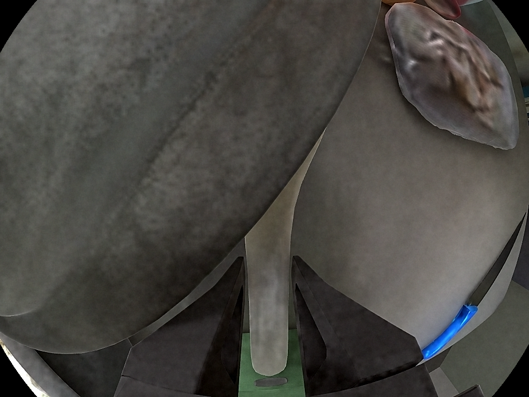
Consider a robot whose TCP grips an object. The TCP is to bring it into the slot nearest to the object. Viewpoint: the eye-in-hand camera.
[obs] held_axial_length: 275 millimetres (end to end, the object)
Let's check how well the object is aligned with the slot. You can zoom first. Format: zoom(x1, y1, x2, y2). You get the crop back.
zoom(230, 297, 330, 397)
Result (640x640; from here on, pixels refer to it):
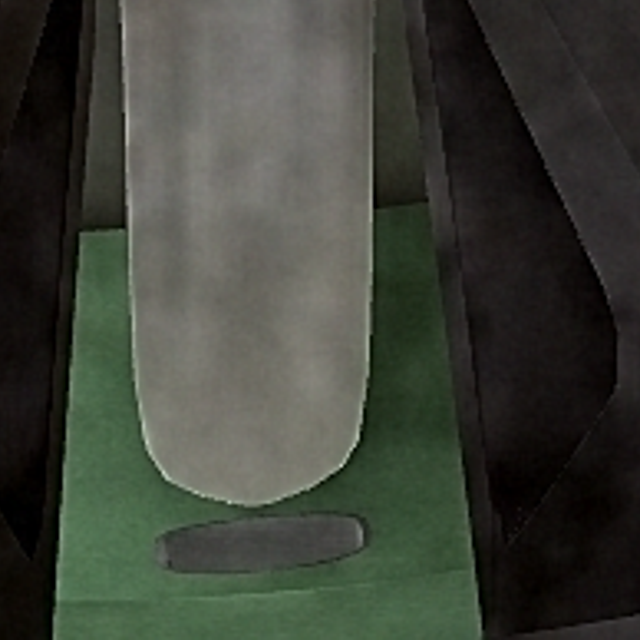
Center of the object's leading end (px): (253, 480)
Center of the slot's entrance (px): (262, 543)
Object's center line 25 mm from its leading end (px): (252, 375)
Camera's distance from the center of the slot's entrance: 20.0 cm
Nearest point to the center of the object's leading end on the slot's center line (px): (254, 479)
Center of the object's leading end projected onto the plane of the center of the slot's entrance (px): (261, 545)

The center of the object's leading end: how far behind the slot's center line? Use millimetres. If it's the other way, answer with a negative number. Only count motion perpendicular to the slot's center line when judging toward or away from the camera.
-0.2

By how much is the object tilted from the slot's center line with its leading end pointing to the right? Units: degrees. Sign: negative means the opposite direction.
-3.0
